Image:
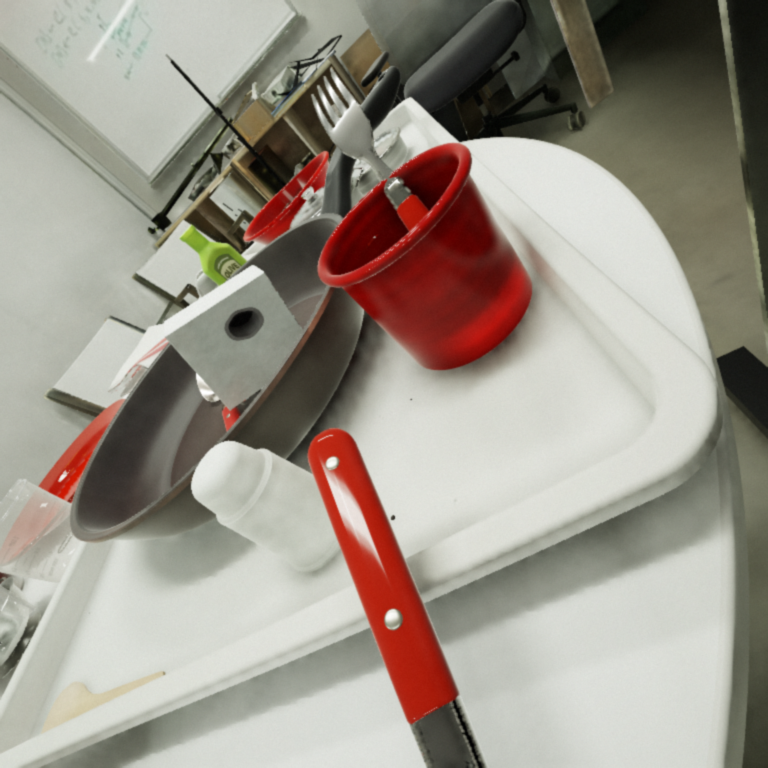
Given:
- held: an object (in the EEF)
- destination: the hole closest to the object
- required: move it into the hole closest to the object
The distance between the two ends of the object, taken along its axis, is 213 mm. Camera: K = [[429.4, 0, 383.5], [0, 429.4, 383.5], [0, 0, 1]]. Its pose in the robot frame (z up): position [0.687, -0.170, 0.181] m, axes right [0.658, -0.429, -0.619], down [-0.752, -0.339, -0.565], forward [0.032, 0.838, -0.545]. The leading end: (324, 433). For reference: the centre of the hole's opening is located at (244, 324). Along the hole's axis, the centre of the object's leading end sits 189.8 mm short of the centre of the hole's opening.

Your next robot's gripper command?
Swing the object's rear end 22° up in the image, pivoting on its leading end. Move the object 3 mm down in the image. Then slide it straight in.

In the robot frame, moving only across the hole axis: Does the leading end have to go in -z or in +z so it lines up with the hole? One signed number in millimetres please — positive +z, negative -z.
-2

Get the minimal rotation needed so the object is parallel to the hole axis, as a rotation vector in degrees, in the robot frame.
[-15, 0, 16]

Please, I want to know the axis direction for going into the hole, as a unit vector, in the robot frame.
[0.00, 1.00, 0.00]

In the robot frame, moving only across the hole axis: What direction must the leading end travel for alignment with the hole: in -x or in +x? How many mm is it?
2 mm -x
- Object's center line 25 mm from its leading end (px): (347, 489)
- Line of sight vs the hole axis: 15°
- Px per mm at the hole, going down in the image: 1.3
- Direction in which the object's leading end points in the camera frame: [-0.38, -0.66, 0.64]
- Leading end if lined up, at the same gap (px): (325, 439)
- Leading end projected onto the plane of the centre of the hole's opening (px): (243, 320)
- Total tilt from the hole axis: 22°
